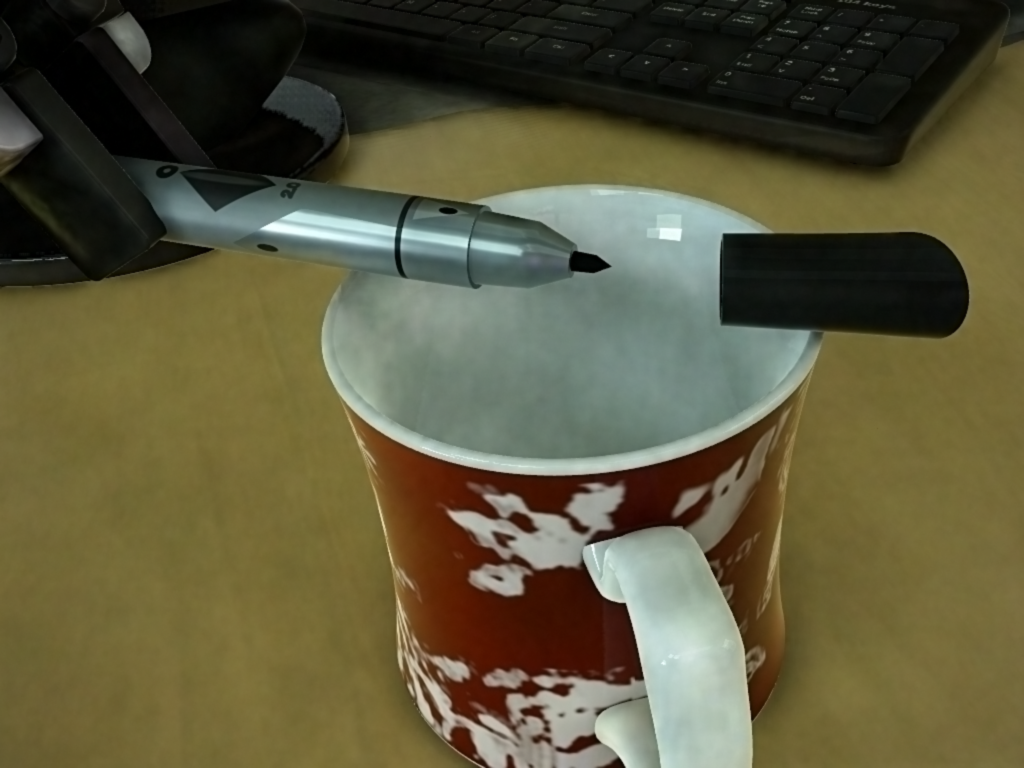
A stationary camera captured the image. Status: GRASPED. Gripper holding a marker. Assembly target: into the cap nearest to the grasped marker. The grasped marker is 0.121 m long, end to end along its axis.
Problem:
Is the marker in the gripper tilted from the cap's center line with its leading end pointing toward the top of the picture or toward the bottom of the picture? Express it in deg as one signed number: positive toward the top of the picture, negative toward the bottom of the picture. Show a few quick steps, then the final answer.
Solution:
Leading end at (612, 266)
50 mm back along its center line: (350, 228)
If it were straight, that would be at (336, 266)
The difference has a component of 39.2 px toward the top of the picture
At about 5.48 px/mm, that's 39.2 / 5.48 = 7.2 mm
Its tail end leans asin(7.2 / 50) = 8° that way, so its leading end points toward the bottom of the picture
Final answer: -8
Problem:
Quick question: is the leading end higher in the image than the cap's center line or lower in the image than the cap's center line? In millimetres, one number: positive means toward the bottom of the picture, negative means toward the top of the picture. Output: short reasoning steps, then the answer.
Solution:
Leading end at (612, 266), cap at (721, 280)
Gap along the axis ≈ 18.7 mm
Pushed straight in, it lands at (721, 266)
Its miss has a component of 13.7 px toward the top of the picture
Scale that way ≈ 5.89 px/mm
Offset = 13.7 / 5.89 = 2.3 mm
Final answer: -2.3
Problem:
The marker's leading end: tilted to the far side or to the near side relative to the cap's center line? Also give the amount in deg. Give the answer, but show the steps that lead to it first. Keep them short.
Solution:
If it were straight, the marker would be seen about 95° from end-on
It's seen about 101° from end-on
Its tail end leans 101 - 95 = 6° to the far side, so its leading end points to the near side
Final answer: near side, 6 degrees
